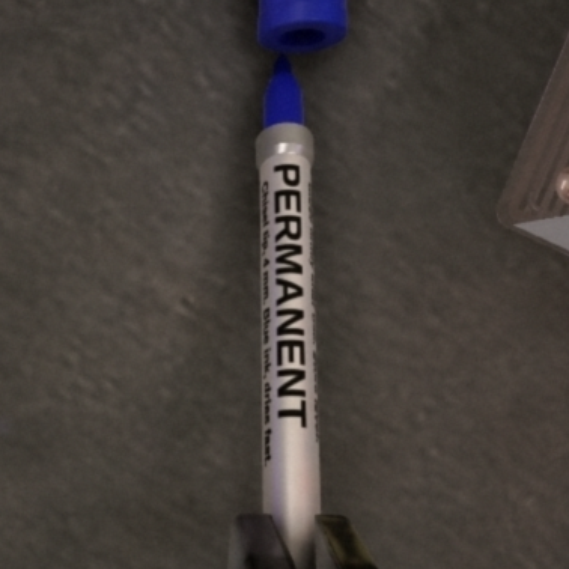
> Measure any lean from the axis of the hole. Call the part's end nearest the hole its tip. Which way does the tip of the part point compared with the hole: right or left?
Left
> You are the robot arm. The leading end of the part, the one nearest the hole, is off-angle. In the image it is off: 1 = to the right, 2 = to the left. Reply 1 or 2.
2
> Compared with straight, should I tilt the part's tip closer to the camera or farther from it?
Closer to the camera.
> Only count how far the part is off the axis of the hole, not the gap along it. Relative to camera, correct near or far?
Near
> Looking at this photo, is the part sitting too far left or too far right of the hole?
It's sitting too far left.
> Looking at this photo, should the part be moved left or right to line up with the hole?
It should be moved right.
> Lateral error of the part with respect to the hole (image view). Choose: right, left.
Left
